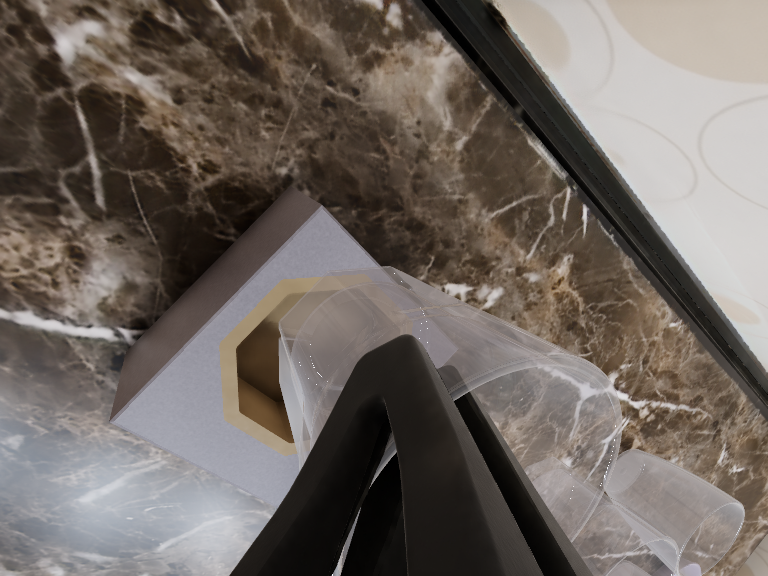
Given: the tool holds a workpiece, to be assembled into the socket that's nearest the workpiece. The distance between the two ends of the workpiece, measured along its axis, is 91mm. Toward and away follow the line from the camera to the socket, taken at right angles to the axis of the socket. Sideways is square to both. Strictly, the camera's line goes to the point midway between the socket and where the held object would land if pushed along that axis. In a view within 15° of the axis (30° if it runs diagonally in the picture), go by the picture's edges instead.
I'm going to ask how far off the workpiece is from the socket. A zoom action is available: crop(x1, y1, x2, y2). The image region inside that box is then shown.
crop(180, 100, 620, 540)
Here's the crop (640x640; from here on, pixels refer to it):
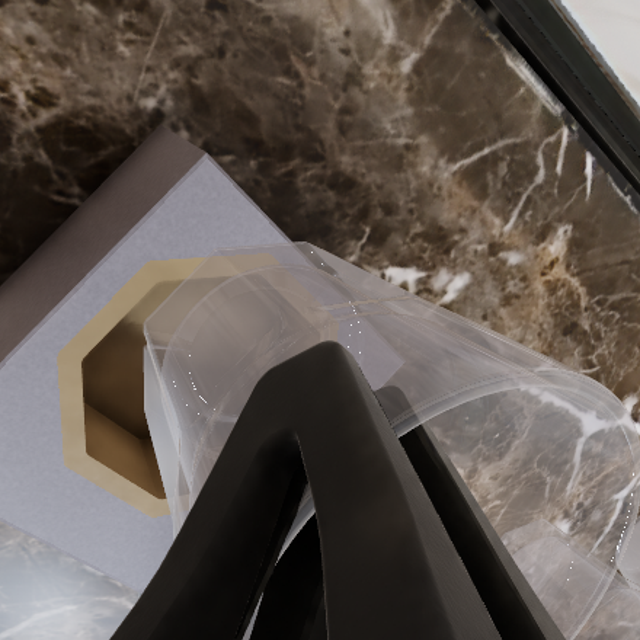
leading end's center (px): (254, 348)
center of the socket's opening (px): (208, 390)
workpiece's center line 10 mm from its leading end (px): (268, 365)
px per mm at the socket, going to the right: 3.6
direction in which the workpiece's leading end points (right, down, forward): [-0.42, -0.36, 0.83]
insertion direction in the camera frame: [-0.39, -0.32, 0.86]
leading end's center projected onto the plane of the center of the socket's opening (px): (248, 341)
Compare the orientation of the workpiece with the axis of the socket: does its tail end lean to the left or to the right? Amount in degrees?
1° right
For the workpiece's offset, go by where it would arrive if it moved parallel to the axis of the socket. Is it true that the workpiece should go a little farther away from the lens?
Yes
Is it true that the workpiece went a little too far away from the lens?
No
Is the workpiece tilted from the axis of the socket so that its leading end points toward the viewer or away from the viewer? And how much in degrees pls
3° toward
